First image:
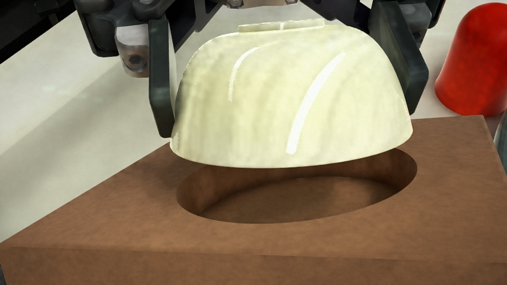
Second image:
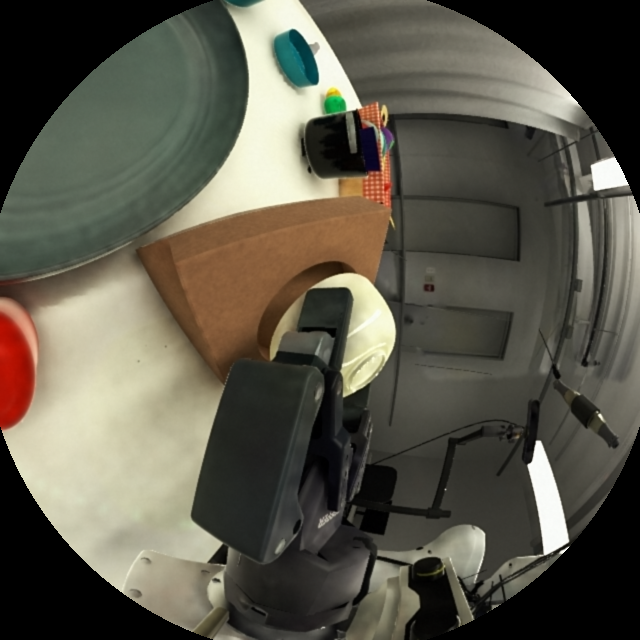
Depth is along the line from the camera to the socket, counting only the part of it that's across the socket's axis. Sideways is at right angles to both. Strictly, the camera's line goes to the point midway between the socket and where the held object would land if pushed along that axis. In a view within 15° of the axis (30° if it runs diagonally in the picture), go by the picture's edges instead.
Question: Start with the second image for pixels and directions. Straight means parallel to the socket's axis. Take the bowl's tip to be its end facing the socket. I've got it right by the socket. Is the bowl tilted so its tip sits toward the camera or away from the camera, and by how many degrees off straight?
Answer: Tip away from the camera, 3.6°

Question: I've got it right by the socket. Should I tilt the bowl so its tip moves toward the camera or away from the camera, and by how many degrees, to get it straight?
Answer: Tip toward the camera, 3.6°

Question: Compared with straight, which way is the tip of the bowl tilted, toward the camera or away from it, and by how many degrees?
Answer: Away from the camera, 3.6°
